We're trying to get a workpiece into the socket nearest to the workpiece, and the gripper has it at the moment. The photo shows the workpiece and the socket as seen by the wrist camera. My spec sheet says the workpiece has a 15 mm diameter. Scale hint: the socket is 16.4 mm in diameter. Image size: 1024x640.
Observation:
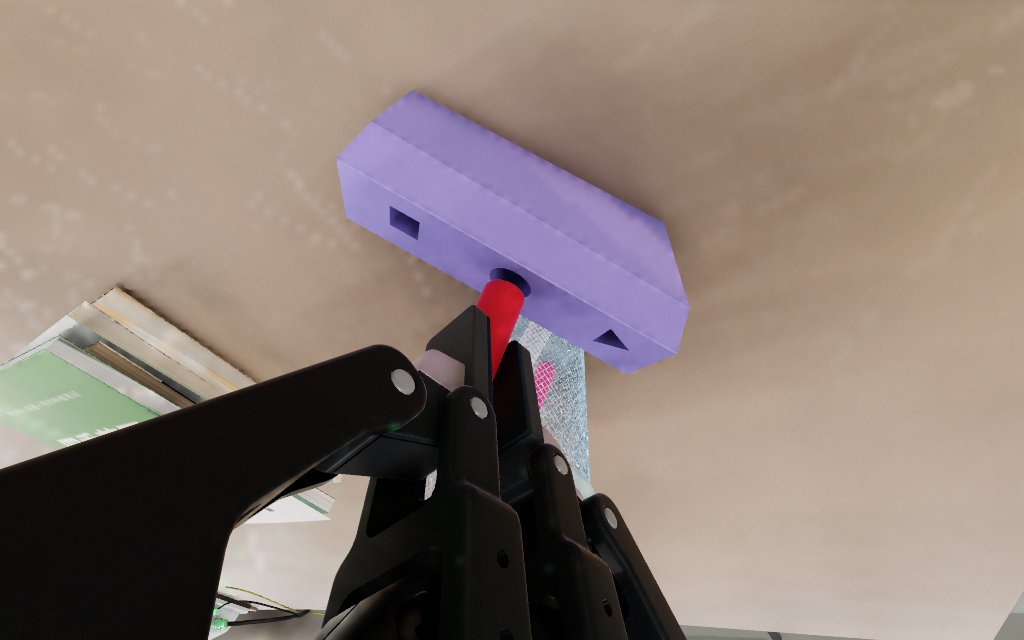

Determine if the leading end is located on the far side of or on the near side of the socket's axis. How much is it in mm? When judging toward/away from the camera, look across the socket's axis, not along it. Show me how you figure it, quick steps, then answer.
Leading end at [505, 292], socket at [510, 283]
Gap along the axis ≈ 5.6 mm
Pushed straight in, it lands at [511, 280]
Its miss has a component of 3.5 px to the near side
Scale that way ≈ 1.42 px/mm
Offset = 3.5 / 1.42 = 2.5 mm
Answer: Near side, 2.5 mm
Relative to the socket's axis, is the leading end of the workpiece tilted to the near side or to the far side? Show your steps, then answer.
Leading end at [505, 292]
10 mm back along its center line: [495, 314]
If it were straight, that would be at [493, 315]
The difference has a component of 1.5 px to the near side
At about 1.26 px/mm, that's 1.5 / 1.26 = 1.2 mm
Its back end leans asin(1.2 / 10) = 7° that way, so its leading end points to the far side
Answer: Far side
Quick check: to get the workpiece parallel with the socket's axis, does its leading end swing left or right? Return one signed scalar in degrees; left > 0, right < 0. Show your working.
Leading end at [505, 292]
10 mm back along its center line: [495, 314]
If it were straight, that would be at [493, 315]
The difference has a component of 1.7 px right
At about 2.95 px/mm, that's 1.7 / 2.95 = 0.6 mm
Its back end leans asin(0.6 / 10) = 3° that way, so its leading end points left
Answer: -3
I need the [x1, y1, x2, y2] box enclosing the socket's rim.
[489, 268, 530, 297]
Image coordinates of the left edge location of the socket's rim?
[489, 272]
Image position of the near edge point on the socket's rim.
[515, 272]
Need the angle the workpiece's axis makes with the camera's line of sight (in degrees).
54 degrees
